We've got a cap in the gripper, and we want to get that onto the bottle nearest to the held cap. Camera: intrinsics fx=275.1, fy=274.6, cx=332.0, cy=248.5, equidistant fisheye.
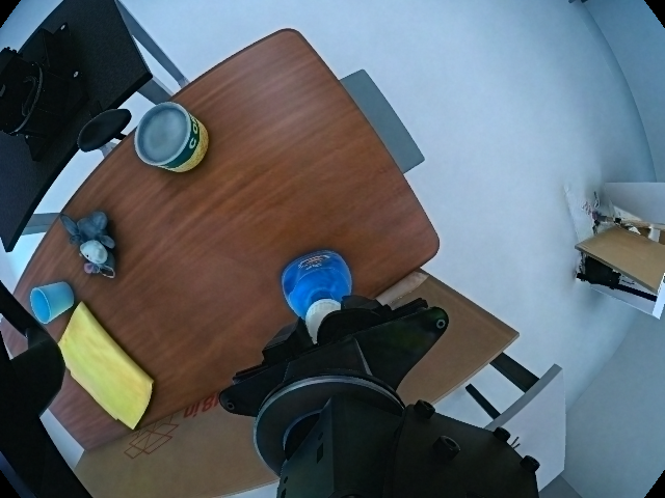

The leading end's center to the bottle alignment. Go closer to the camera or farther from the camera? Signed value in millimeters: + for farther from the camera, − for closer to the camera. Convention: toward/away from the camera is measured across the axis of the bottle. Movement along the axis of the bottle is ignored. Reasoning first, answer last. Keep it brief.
Leading end at (326, 318), bottle at (324, 308)
Gap along the axis ≈ 26.0 mm
Pushed straight on, it lands at (323, 304)
Its miss has a component of 3.8 px closer to the camera
Scale that way ≈ 1.28 px/mm
Offset = 3.8 / 1.28 = 3.0 mm
Answer: +3.0

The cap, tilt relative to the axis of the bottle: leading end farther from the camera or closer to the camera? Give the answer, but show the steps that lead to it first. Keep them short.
If it were straight, the cap would be seen about 23° from end-on
It's seen about 11° from end-on
Its back end leans 23 - 11 = 12° closer to the camera, so its leading end points farther from the camera
Answer: farther

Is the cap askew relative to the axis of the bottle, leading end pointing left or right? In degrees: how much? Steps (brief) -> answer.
Leading end at (326, 318)
10 mm back along its center line: (326, 321)
If it were straight, that would be at (328, 324)
The difference has a component of 1.1 px left
At about 1.67 px/mm, that's 1.1 / 1.67 = 0.7 mm
Its back end leans asin(0.7 / 10) = 4° that way, so its leading end points right
Answer: right, 4°

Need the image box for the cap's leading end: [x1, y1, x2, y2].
[306, 298, 347, 337]

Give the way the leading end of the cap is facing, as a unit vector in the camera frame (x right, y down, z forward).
[0.00, 0.06, 1.00]
